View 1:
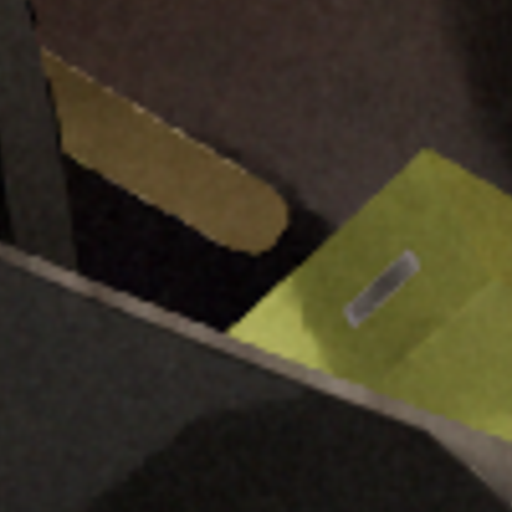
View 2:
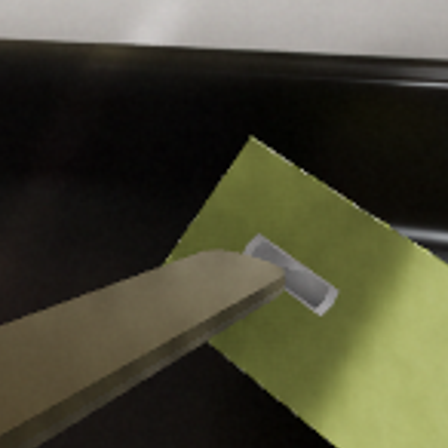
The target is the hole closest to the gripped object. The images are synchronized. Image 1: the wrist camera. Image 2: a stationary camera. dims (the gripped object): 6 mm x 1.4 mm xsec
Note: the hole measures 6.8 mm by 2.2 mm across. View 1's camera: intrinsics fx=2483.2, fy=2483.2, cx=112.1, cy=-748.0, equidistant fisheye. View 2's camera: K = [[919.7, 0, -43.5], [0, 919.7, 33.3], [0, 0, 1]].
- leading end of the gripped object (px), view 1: (278,233)
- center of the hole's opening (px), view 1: (381,288)
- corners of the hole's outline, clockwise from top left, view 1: (348,306), (406,253), (414,270), (356,323)
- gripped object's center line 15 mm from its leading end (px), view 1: (129,146)
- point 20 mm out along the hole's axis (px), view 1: (210,197)
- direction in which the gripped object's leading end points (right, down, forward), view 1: [0.78, 0.59, 0.21]
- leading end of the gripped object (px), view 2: (253,266)
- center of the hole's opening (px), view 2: (288,273)
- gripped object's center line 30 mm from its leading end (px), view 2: (71,353)
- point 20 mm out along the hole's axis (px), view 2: (227,262)
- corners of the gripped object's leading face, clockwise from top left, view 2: (221,247), (290,268), (286,286), (218,265)
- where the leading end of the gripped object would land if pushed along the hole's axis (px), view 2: (288,273)
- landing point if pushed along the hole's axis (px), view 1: (382,288)

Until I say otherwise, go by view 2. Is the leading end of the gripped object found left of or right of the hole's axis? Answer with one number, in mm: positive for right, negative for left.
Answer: 0

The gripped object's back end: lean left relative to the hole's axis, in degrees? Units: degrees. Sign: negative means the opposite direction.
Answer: 3.7

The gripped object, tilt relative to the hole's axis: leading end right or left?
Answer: right

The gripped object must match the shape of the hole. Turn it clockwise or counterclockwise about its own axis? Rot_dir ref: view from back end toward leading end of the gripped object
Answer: clockwise

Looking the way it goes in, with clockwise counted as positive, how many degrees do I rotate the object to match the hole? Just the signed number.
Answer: +20.4

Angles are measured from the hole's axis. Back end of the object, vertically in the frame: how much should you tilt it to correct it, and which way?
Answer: 9.8°, up

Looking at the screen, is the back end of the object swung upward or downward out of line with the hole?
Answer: downward
